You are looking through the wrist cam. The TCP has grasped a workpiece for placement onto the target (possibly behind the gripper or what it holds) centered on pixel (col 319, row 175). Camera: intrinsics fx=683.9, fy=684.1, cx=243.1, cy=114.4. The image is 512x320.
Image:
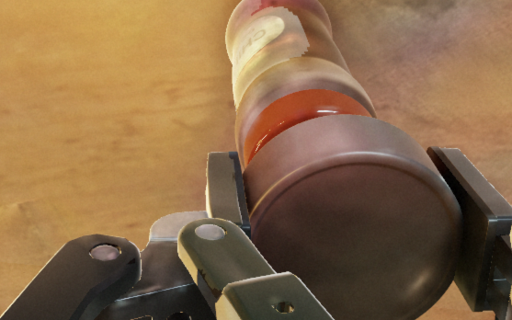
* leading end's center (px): [335, 207]
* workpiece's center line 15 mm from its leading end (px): [349, 244]
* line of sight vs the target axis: 35°
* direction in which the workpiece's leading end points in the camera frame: [-0.07, -0.42, 0.91]
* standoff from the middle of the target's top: 27.8 mm
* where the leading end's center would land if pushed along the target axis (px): [317, 146]
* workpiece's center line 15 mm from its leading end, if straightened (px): [348, 248]
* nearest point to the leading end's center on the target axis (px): [337, 238]

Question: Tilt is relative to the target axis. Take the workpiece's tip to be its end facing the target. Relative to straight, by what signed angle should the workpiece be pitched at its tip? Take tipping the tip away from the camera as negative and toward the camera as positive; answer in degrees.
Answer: +4°

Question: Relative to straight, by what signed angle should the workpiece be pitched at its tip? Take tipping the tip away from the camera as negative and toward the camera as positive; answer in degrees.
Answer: +4°

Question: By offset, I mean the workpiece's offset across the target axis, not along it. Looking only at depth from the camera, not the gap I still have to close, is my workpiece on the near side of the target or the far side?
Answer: It's on the near side.

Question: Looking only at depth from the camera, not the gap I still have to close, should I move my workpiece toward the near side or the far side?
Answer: Toward the far side.

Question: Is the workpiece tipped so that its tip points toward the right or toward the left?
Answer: Its tip points toward the left.

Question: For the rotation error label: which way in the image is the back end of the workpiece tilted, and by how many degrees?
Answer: Right, 2°
